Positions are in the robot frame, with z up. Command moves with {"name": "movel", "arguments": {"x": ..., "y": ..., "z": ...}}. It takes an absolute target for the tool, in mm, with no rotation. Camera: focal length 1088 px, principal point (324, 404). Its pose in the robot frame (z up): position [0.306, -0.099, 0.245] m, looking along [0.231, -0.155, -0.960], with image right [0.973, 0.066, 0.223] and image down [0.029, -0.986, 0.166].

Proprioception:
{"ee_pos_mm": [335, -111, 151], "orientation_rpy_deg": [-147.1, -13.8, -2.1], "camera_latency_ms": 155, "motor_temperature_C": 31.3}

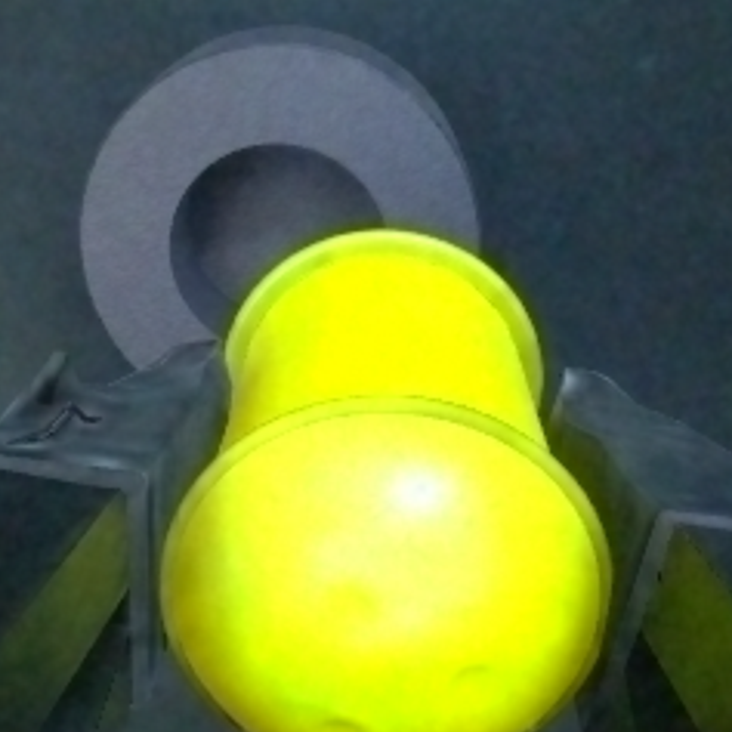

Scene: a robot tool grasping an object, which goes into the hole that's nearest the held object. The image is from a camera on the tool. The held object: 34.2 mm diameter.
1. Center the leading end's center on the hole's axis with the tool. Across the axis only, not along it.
{"name": "movel", "arguments": {"x": 320, "y": -118, "z": 145}}
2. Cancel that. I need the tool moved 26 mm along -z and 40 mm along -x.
{"name": "movel", "arguments": {"x": 295, "y": -111, "z": 125}}
